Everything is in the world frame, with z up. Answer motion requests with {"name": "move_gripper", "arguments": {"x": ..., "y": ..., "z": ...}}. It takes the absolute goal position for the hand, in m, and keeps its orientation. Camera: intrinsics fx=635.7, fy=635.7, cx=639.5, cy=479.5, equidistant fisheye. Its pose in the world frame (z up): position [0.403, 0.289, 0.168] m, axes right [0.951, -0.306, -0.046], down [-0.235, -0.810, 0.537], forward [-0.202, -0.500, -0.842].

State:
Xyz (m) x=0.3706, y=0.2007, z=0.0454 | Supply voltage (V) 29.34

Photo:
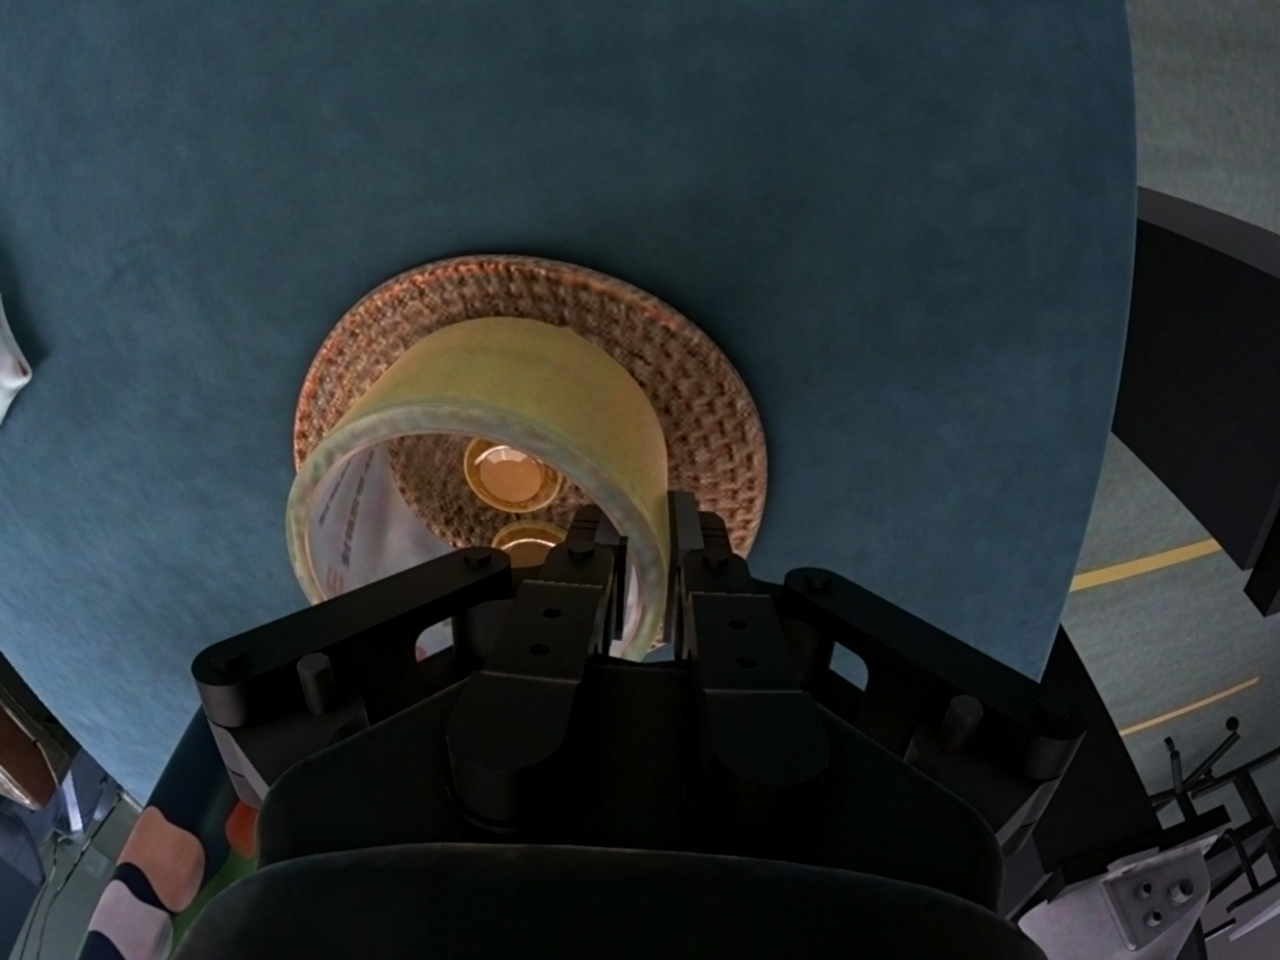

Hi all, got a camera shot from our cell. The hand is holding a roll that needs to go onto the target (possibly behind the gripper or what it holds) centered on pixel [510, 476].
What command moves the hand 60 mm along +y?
{"name": "move_gripper", "arguments": {"x": 0.3706, "y": 0.2607, "z": 0.0454}}

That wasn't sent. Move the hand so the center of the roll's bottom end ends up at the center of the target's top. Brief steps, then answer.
Now at x=0.3706, y=0.2007, z=0.0454
Move by x=-0.0028, y=-0.0041, z=-0.0017
x: 0.3706 - 0.0028 = 0.3678
y: 0.2007 - 0.0041 = 0.1966
z: 0.0454 - 0.0017 = 0.0437
=> {"name": "move_gripper", "arguments": {"x": 0.3678, "y": 0.1966, "z": 0.0437}}
